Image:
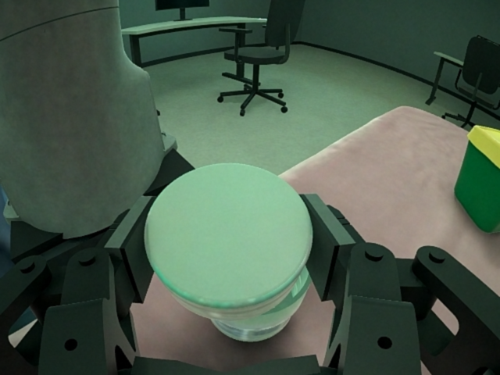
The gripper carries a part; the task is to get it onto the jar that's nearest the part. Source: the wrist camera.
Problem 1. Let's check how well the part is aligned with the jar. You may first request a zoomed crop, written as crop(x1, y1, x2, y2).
crop(100, 60, 400, 360)
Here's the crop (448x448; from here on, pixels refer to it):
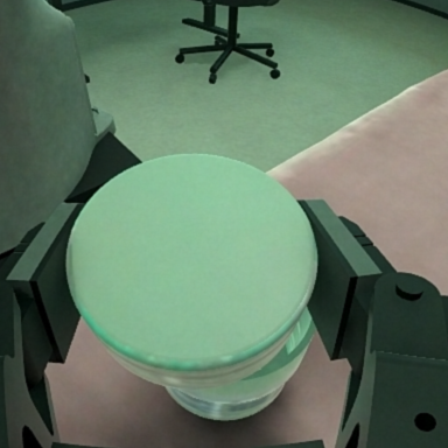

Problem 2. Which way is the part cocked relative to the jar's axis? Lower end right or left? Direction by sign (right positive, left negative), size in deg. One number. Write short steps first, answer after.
Lower end at (193, 283)
20 mm back along its center line: (190, 240)
If it were straight, that would be at (191, 229)
The difference has a component of 0.2 px right
At about 4.63 px/mm, that's 0.2 / 4.63 = 0.0 mm
Its back end leans asin(0.0 / 20) = 0° that way
=> 0

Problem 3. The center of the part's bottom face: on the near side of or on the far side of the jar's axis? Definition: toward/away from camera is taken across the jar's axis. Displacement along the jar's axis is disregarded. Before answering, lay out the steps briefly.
Lower end at (193, 283), jar at (228, 294)
Gap along the axis ≈ 7.6 mm
Pushed straight on, it lands at (194, 299)
Its miss has a component of 5.5 px to the near side
Scale that way ≈ 3.01 px/mm
Offset = 5.5 / 3.01 = 1.8 mm
=> near side

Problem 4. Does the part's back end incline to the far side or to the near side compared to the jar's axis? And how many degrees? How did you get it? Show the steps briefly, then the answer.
If it were straight, the part would be seen about 36° from end-on
It's seen about 27° from end-on
Its back end leans 36 - 27 = 9° to the near side, so its lower end points to the far side
=> near side, 9°
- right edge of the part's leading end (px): (300, 283)
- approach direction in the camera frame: [-0.03, 0.77, 0.64]
